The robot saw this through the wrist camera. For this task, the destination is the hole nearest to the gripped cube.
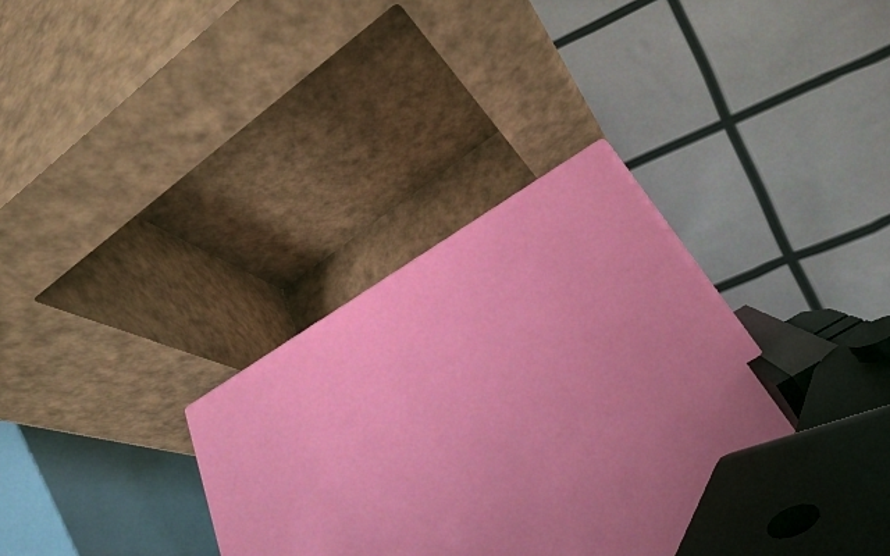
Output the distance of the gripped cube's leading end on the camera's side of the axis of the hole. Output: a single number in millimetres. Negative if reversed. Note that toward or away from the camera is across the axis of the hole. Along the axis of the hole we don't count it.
-9.8
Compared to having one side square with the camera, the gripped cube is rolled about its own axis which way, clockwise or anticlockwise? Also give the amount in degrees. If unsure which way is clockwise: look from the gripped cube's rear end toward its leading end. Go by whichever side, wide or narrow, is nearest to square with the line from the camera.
Anticlockwise, 12°
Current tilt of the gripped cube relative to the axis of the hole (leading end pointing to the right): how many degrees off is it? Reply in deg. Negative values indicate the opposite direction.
-1
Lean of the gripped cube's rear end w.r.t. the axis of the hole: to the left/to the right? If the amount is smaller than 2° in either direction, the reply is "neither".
neither
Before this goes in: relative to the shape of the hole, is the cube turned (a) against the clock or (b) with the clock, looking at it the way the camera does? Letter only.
b
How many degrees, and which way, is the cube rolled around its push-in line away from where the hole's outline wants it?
4° clockwise.
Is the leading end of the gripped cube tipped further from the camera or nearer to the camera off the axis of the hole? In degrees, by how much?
Nearer, 3°
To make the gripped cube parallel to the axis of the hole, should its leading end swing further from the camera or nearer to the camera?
Further
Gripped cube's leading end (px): x=470, y=343
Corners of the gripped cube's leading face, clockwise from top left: x=181, y=407, x=602, y=133, x=668, y=299, x=397, y=459
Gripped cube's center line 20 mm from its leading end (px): x=521, y=444
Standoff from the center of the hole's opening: 21.7 mm
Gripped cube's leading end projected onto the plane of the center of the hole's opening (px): x=427, y=253
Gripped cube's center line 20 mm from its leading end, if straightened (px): x=518, y=442
